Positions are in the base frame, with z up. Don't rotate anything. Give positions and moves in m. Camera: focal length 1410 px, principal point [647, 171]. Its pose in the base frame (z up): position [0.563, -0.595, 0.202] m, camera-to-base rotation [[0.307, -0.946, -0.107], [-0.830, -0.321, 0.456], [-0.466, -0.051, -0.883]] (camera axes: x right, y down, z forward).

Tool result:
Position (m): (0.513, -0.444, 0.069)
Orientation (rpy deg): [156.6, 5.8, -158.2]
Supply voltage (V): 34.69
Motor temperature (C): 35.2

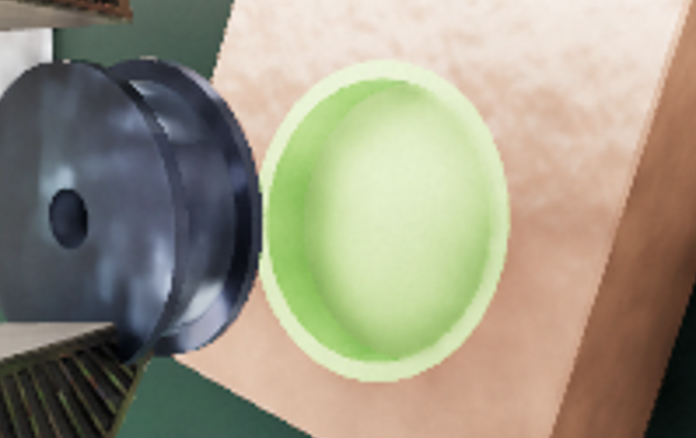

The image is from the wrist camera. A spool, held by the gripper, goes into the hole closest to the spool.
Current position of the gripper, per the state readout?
(0.513, -0.444, 0.069)
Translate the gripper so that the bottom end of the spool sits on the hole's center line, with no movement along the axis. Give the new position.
(0.516, -0.456, 0.069)
